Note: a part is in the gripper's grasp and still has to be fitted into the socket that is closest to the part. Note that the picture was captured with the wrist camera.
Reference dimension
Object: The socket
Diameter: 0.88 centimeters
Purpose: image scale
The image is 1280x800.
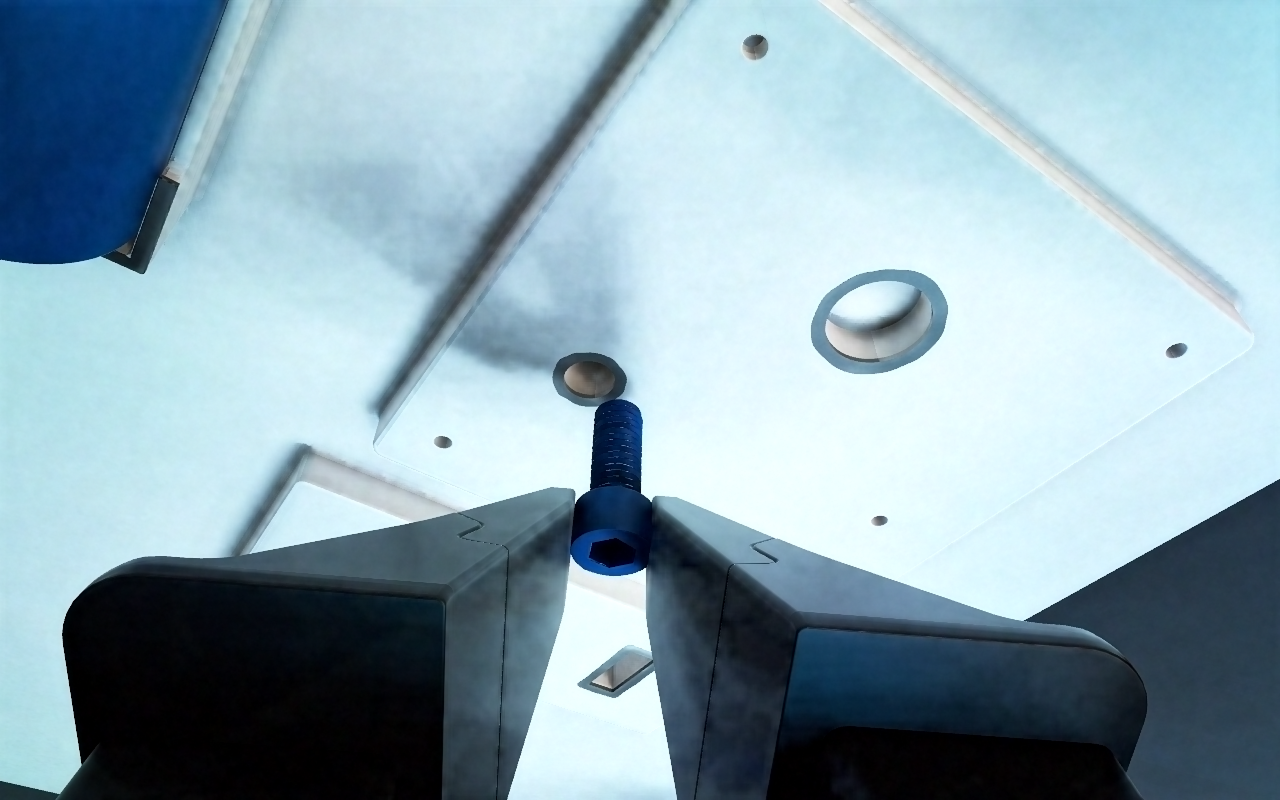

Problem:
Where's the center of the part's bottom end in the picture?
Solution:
(618, 415)
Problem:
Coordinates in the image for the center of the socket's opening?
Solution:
(589, 380)
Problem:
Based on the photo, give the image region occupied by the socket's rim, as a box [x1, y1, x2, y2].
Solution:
[563, 361, 614, 398]
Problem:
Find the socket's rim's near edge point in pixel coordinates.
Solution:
(590, 360)
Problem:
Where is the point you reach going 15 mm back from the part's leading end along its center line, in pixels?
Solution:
(615, 485)
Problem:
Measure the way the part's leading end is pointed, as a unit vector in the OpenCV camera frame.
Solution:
[0.02, -0.73, 0.68]
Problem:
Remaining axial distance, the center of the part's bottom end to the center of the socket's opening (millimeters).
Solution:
5.3 mm
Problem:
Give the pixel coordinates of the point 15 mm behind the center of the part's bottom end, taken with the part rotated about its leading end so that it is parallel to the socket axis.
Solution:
(616, 482)
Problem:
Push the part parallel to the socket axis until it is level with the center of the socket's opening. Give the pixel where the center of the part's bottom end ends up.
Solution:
(619, 393)
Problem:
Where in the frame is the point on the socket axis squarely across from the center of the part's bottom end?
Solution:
(587, 401)
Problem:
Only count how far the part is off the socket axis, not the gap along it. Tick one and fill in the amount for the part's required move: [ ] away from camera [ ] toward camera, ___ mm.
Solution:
Toward camera, 2.9 mm
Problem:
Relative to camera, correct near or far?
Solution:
Near
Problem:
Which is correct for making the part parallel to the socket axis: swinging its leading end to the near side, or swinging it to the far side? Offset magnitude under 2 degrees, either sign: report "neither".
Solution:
Far side
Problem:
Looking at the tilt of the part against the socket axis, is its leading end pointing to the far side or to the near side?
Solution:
Near side
